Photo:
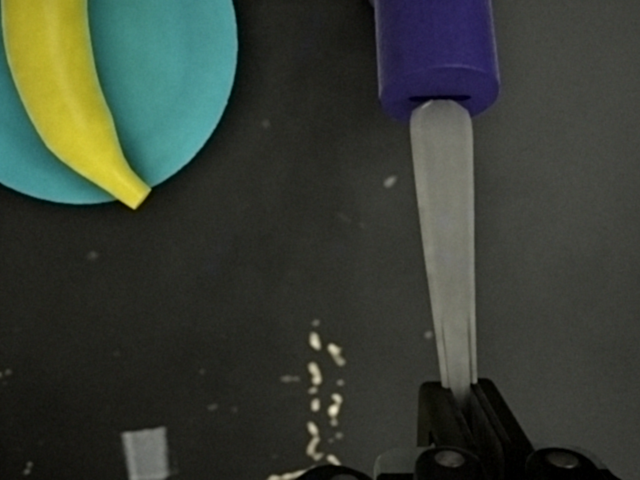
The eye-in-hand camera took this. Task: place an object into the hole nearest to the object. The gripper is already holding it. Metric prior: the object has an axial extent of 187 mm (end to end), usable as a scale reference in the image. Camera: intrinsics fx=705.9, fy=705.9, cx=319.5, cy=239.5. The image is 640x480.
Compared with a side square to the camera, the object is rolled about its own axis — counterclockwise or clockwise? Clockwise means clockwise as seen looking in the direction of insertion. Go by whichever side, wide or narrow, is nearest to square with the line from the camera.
clockwise
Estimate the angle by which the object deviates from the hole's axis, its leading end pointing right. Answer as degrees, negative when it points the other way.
1
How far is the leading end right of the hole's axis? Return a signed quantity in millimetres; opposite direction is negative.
0
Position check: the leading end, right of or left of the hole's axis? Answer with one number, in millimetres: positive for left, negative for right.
0
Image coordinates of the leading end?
(439,101)
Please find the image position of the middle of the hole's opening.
(439,98)
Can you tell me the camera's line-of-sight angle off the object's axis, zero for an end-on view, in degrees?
61
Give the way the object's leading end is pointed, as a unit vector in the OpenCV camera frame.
[0.00, -0.95, 0.31]
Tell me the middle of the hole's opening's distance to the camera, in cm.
19.2 cm
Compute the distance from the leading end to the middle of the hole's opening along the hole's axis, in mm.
1
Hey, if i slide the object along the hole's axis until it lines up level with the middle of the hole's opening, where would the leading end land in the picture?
(439,97)
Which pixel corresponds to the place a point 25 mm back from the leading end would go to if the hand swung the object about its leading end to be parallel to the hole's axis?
(446,189)
